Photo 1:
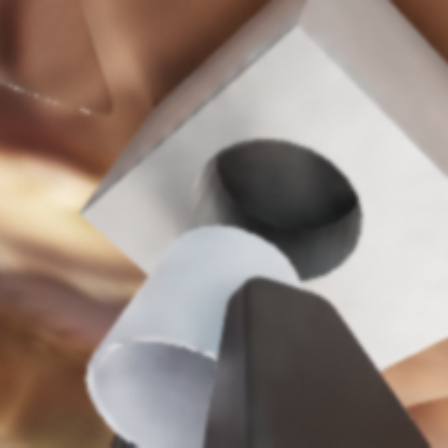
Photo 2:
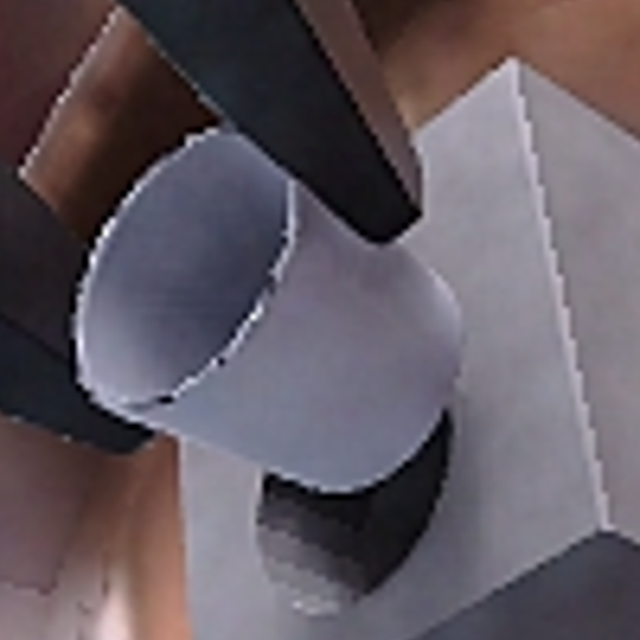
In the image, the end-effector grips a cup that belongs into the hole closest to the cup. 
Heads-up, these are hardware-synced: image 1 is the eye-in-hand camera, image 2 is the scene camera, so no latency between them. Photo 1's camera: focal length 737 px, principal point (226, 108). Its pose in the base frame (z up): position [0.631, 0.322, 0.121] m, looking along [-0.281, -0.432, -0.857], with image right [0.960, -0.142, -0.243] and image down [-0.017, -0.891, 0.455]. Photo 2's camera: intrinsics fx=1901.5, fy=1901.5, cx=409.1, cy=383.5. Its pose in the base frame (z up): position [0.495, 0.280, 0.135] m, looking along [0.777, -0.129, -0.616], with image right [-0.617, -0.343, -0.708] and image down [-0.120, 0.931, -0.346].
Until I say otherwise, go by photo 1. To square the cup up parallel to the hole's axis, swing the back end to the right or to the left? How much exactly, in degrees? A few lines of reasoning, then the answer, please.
Leading end at (232, 280)
10 mm back along its center line: (208, 340)
If it were straight, that would be at (212, 337)
The difference has a component of 2.2 px to the left
At about 8.73 px/mm, that's 2.2 / 8.73 = 0.3 mm
Its back end leans asin(0.3 / 10) = 2° that way, so its leading end points to the right
Answer: Right, 2°
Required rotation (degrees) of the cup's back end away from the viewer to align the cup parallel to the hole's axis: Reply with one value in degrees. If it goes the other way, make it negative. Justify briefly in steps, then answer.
If it were straight, the cup would be seen about 43° from end-on
It's seen about 48° from end-on
Its back end leans 48 - 43 = 5° away from the viewer, so its leading end points toward the viewer
Answer: -5
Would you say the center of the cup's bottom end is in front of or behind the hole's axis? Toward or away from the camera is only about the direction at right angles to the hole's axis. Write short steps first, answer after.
Photo 1: leading end at (232, 280), hole at (275, 214)
Photo 2: leading end at (372, 380), hole at (350, 475)
Let g be the gap along the axis, d the offset away from photo 1's camera, and s the offset to the right in photo 1
s ≈ -2.4 mm
In photo 1 it looks 9.6 mm out along the axis: 0.6 g + 0.8 d + 0.02 s = 9.6
In photo 2 it looks 1.3 mm out along the axis: 0.79 g - 0.18 d + 0.58 s = 1.3
Solving: g = 5.3 mm, d = 8.1 mm
Answer: Behind
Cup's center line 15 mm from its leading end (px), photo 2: (227, 292)
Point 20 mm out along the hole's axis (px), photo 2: (144, 385)
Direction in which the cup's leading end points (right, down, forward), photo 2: [0.65, 0.40, 0.65]
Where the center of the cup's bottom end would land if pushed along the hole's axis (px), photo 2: (421, 404)
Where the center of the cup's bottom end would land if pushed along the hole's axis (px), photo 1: (241, 254)
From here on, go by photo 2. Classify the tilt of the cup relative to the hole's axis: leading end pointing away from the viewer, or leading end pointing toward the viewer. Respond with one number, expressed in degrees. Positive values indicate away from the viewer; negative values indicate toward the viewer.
3
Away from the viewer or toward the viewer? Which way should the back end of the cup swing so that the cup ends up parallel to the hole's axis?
Away
